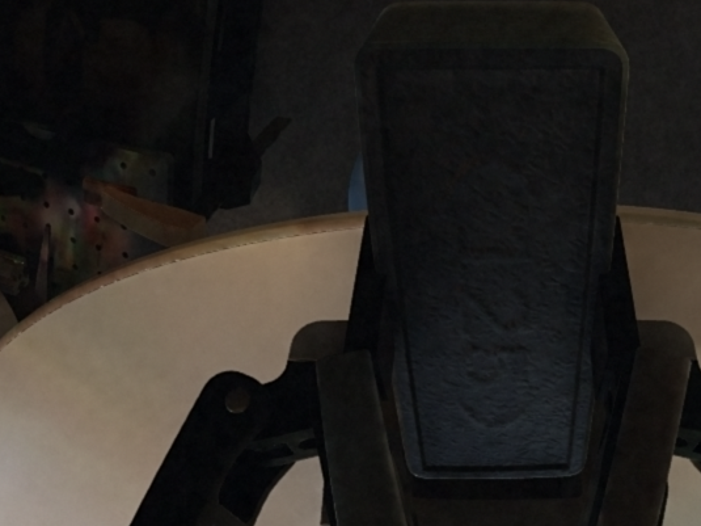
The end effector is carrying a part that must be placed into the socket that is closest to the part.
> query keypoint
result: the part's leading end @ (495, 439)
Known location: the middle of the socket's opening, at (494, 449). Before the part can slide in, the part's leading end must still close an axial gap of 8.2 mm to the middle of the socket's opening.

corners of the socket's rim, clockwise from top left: (411, 398), (573, 401), (583, 497), (407, 497)
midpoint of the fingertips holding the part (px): (493, 235)
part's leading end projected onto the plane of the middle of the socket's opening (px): (493, 448)

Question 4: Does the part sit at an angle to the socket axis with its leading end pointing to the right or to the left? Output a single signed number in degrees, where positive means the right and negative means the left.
8

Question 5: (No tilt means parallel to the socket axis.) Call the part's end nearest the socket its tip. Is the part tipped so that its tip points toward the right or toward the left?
Its tip points toward the right.

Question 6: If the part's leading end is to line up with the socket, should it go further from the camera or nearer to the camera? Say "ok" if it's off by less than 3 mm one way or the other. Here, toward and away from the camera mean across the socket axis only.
ok

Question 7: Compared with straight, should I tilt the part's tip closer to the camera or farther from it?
Farther from the camera.

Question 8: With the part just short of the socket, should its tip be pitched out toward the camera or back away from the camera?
Back away from the camera

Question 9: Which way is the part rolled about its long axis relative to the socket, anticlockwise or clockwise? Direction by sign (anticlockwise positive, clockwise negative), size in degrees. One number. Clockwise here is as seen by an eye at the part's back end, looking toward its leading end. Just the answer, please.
-1

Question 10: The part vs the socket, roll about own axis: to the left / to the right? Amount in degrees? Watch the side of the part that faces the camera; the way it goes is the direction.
left, 1°
